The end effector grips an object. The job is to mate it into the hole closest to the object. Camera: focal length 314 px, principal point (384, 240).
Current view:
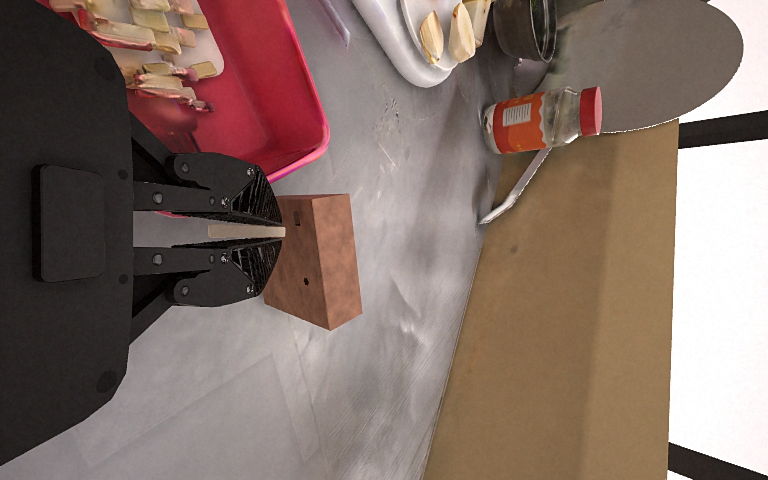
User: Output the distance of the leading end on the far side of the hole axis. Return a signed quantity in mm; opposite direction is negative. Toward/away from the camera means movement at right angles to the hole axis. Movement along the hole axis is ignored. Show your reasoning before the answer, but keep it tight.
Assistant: Leading end at (284, 231), hole at (296, 218)
Gap along the axis ≈ 10.6 mm
Pushed straight in, it lands at (297, 228)
Its miss has a component of 1.2 px away from the camera
Scale that way ≈ 0.82 px/mm
Offset = 1.2 / 0.82 = 1.5 mm
Final answer: +1.5

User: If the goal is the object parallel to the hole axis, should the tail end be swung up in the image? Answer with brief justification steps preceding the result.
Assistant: Leading end at (284, 231)
30 mm back along its center line: (238, 231)
If it were straight, that would be at (239, 242)
The difference has a component of 10.8 px up in the image
At about 1.72 px/mm, that's 10.8 / 1.72 = 6.3 mm
Its tail end leans asin(6.3 / 30) = 12° that way, so its leading end points down in the image
Final answer: No
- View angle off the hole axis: 57 deg
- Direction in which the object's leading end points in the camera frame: [0.65, -0.01, 0.76]
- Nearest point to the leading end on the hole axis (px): (282, 221)
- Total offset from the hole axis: 7.1 mm
